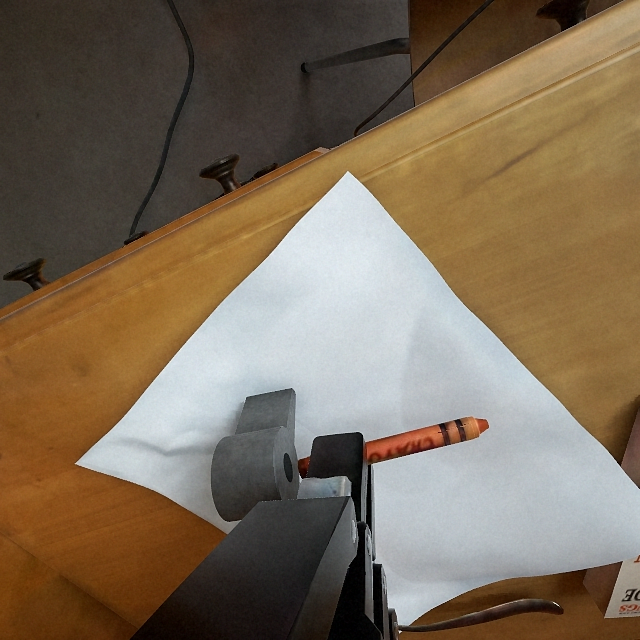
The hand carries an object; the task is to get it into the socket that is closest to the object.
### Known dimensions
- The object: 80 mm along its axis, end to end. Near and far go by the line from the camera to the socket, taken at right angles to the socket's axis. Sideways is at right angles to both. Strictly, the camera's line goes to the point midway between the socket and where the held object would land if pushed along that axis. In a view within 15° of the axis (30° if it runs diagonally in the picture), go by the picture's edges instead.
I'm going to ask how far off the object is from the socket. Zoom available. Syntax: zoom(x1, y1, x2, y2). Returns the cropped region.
zoom(240, 420, 340, 520)
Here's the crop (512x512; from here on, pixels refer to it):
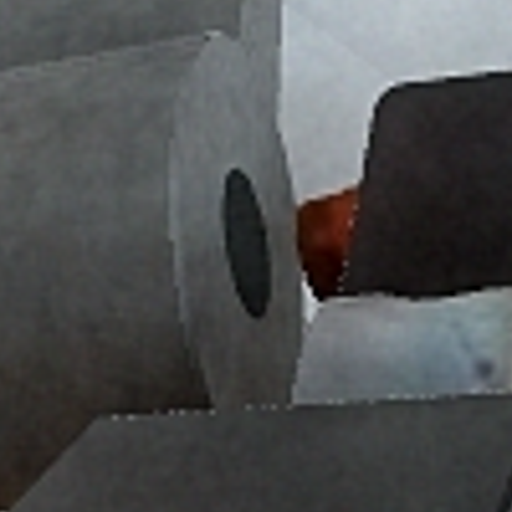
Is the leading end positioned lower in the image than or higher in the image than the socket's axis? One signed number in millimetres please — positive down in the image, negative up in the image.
1.7
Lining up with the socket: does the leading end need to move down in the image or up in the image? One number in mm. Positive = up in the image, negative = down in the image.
1.7
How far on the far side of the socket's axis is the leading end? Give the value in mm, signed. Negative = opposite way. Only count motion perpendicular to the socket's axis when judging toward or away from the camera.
3.7
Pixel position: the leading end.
[309, 255]
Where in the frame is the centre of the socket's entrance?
[247, 242]
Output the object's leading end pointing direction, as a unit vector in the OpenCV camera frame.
[-0.96, 0.27, 0.09]
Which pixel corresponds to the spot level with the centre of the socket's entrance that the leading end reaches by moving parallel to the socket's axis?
[262, 263]
